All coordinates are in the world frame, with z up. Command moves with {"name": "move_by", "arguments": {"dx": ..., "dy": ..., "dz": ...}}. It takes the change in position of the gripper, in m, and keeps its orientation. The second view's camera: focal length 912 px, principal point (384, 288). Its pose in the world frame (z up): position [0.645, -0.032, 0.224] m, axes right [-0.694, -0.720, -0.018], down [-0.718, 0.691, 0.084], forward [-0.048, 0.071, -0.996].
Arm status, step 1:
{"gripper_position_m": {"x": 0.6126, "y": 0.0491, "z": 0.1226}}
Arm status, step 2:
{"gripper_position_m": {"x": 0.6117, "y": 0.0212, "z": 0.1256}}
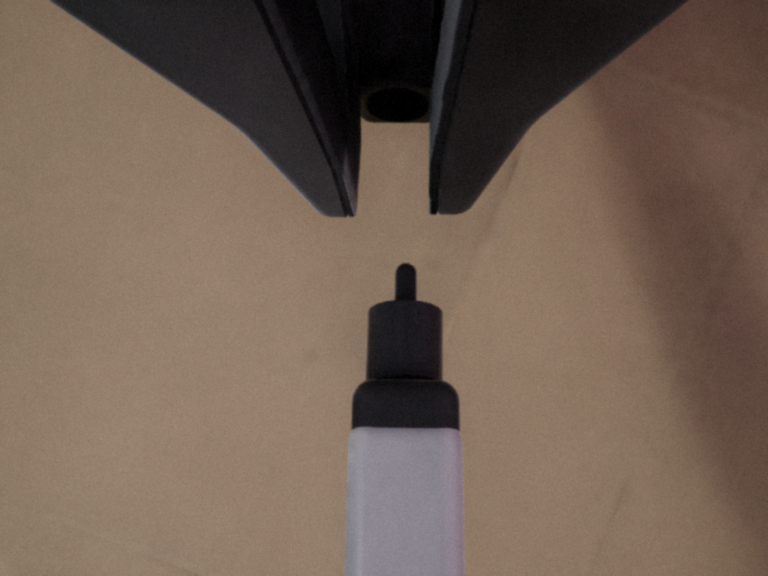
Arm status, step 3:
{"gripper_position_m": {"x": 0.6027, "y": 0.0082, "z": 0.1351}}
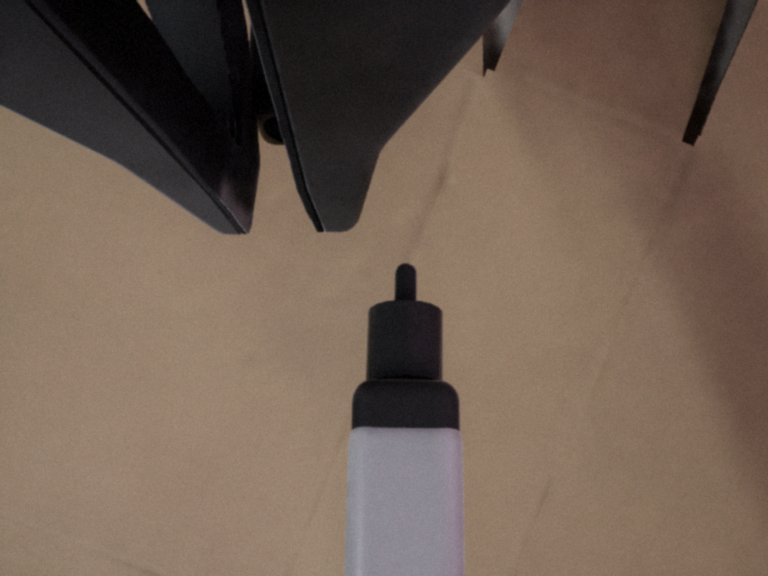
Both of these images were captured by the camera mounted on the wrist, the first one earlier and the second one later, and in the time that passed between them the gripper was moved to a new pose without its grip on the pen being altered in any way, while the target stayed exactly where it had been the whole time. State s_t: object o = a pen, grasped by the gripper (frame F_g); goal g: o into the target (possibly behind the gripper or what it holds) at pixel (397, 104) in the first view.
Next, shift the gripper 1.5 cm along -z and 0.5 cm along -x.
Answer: {"name": "move_by", "arguments": {"dx": -0.0050, "dy": 0.0000, "dz": -0.0150}}
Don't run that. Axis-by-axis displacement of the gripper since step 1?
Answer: {"x": -0.0099, "y": -0.0409, "z": 0.0125}
